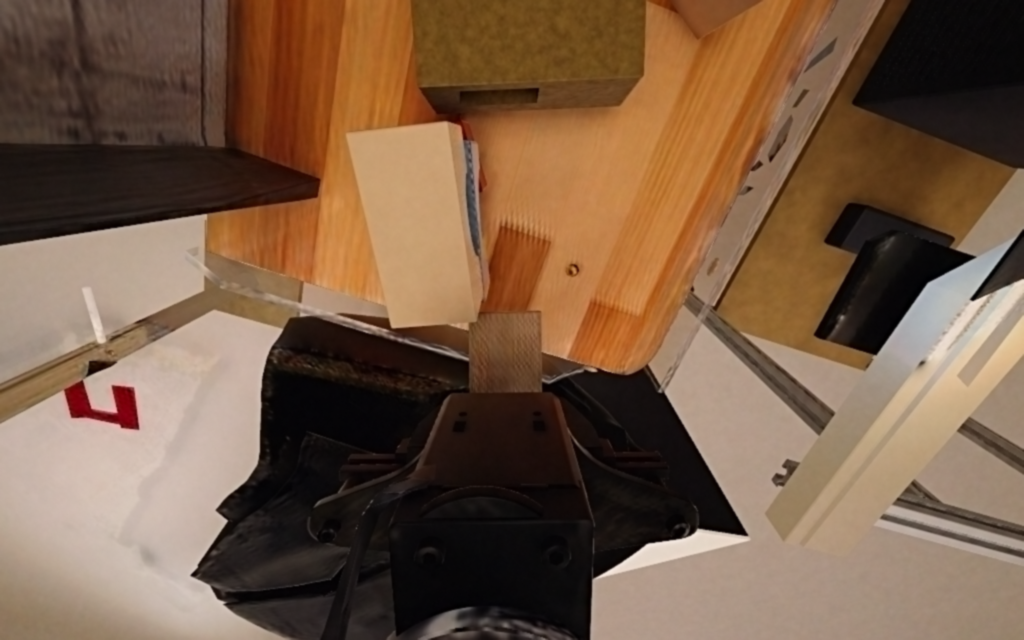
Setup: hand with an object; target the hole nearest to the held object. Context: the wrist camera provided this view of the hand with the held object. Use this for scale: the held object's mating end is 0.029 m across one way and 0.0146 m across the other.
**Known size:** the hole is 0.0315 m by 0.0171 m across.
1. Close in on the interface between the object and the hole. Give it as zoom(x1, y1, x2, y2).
zoom(300, 20, 730, 450)
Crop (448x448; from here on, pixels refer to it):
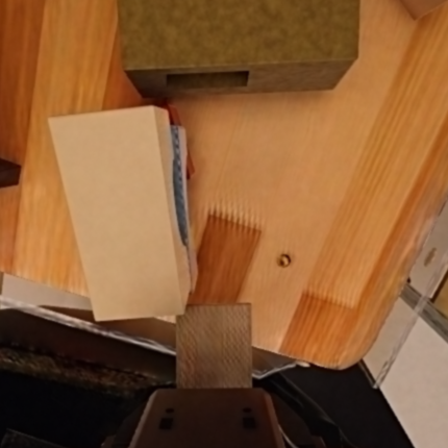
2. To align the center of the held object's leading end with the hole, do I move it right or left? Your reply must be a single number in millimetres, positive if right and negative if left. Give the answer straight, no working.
0.2
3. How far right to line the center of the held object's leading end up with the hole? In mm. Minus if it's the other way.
0.2
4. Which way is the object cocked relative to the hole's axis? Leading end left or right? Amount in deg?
1 degree right
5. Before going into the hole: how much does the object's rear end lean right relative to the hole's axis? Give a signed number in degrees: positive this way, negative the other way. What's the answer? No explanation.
-1
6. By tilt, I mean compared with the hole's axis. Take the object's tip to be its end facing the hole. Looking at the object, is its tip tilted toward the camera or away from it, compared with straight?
away
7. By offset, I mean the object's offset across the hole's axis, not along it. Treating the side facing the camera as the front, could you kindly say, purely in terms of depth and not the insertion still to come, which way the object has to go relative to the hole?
Toward the back
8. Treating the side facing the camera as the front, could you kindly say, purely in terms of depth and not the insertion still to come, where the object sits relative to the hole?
In front of it
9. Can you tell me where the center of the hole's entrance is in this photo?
(205, 80)
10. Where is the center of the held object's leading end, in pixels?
(213, 303)
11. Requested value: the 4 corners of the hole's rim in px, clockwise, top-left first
(159, 74), (249, 70), (247, 86), (167, 89)
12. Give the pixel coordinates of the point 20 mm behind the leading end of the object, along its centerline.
(214, 353)
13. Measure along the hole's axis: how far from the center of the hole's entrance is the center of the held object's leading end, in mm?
83.1 mm
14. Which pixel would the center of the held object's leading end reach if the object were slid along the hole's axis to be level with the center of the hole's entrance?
(205, 74)
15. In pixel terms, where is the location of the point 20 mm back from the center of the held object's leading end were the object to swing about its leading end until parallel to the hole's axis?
(215, 351)
